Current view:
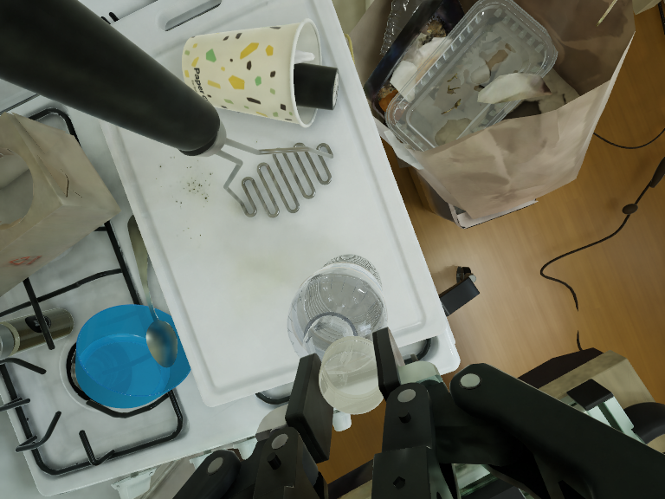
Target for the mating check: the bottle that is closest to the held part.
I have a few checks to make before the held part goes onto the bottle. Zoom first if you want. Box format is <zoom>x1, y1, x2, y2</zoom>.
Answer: <zoom>260, 280, 450, 470</zoom>
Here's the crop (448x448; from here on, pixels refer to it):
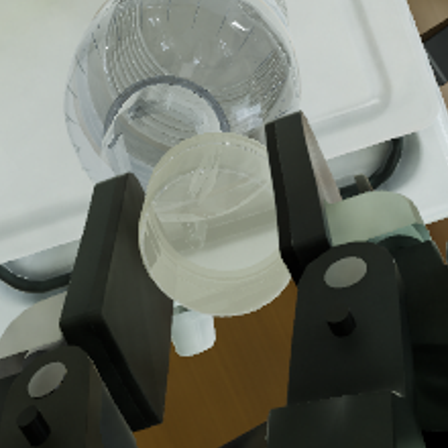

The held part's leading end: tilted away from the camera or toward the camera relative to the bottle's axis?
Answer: toward

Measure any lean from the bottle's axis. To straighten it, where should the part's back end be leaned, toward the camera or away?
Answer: It should be leaned toward the camera.

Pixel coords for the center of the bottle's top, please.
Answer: [160, 156]

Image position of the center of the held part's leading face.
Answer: [222, 205]

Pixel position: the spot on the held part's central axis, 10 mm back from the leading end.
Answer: [219, 233]

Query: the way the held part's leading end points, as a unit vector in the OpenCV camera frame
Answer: [0.12, -0.12, 0.99]

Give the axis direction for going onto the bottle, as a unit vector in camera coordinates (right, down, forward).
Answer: [0.11, -0.06, 0.99]

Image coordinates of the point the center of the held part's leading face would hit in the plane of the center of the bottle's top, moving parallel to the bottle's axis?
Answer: [226, 165]

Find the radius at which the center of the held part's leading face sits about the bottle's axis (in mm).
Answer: 13.8 mm
